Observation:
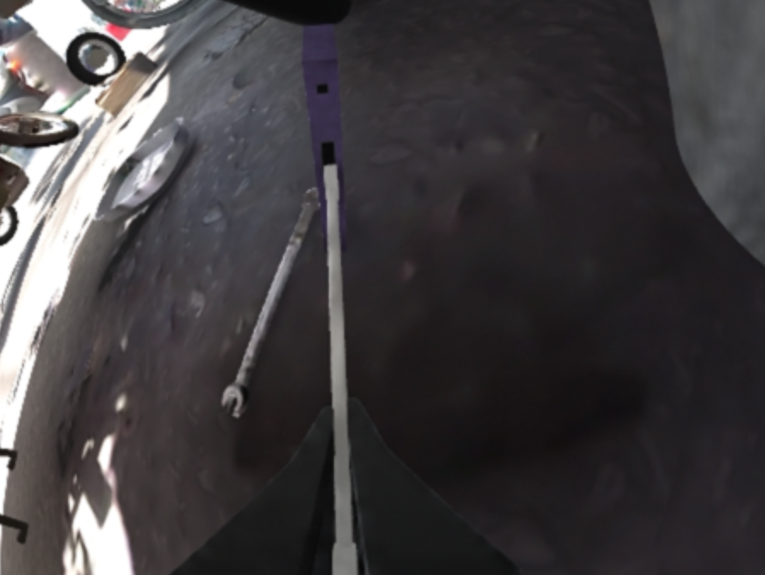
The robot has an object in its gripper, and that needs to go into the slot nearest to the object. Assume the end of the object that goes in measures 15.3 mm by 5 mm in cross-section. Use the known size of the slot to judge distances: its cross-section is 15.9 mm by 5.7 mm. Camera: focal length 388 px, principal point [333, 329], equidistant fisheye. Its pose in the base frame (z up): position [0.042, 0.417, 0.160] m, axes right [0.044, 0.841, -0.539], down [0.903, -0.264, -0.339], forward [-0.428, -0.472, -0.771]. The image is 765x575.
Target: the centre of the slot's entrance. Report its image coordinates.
[328, 156]
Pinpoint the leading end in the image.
[331, 171]
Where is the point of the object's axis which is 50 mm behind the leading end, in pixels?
[334, 262]
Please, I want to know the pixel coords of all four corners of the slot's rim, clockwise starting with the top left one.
[320, 142], [333, 141], [335, 169], [322, 170]
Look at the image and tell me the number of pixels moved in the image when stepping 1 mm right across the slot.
2.3
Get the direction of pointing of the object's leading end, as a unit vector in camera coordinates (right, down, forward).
[-0.03, -0.89, 0.46]
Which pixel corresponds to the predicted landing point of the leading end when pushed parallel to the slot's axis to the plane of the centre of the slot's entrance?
[330, 163]
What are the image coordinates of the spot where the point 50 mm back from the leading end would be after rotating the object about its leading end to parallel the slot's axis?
[336, 265]
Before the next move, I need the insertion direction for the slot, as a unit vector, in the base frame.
[-1.00, 0.00, 0.00]
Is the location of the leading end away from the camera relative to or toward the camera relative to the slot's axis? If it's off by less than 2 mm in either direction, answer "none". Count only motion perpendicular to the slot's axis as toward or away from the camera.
away
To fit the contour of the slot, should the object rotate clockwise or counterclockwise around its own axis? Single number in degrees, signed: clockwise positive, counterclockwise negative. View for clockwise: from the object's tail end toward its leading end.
2
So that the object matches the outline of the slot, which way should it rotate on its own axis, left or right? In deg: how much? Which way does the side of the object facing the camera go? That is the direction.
right, 2°
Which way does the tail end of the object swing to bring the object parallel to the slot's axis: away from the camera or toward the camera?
away
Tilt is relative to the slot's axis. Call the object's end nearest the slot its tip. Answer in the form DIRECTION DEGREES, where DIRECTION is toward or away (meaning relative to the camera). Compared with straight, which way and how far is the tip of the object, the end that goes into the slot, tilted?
away 2
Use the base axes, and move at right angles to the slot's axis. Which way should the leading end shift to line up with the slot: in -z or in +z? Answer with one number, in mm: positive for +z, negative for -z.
4
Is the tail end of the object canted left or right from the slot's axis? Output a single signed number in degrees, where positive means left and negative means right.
1
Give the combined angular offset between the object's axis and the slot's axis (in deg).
2°
